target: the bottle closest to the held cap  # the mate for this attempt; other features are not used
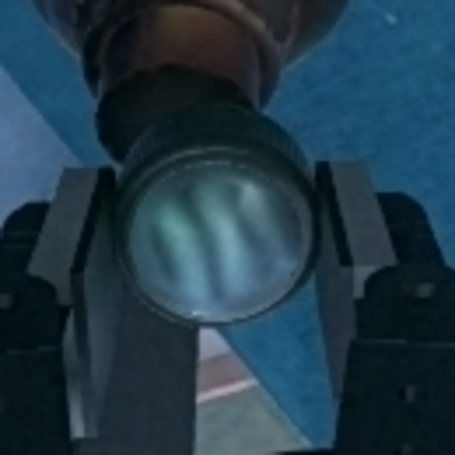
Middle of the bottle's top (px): (177, 126)
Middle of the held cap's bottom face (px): (216, 193)
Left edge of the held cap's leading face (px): (118, 189)
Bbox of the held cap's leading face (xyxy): [118, 101, 313, 279]
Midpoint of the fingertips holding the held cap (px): (216, 245)
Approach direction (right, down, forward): [0.01, -0.73, 0.69]

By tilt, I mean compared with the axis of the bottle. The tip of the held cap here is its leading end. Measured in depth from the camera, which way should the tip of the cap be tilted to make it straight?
Toward the camera

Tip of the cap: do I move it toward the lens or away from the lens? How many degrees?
Toward the lens, 21°
